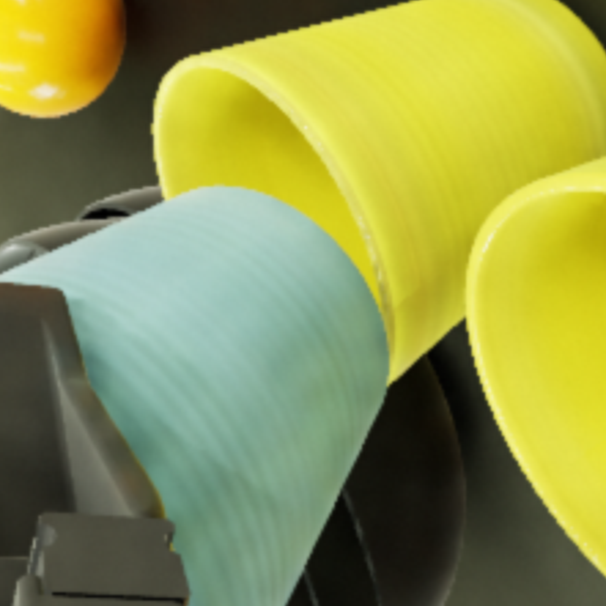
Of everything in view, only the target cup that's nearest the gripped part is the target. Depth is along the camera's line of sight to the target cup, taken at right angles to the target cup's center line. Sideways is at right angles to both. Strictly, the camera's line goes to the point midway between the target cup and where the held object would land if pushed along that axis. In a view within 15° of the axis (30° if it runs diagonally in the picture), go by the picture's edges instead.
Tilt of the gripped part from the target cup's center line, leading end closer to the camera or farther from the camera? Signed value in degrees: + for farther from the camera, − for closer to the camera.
22

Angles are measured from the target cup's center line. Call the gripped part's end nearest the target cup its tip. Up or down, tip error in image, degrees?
Up 9°

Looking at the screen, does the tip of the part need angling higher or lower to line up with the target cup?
Lower

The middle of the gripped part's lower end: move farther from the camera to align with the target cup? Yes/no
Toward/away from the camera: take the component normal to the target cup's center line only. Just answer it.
yes

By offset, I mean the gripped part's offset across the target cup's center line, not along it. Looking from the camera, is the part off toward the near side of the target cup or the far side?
Near side
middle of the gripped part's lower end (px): (259, 315)
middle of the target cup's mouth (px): (258, 232)
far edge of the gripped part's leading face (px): (176, 367)
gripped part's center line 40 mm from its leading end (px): (140, 432)
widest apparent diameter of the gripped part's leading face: 296 px
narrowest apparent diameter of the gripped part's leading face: 208 px
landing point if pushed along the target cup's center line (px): (315, 284)
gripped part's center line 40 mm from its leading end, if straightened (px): (81, 416)
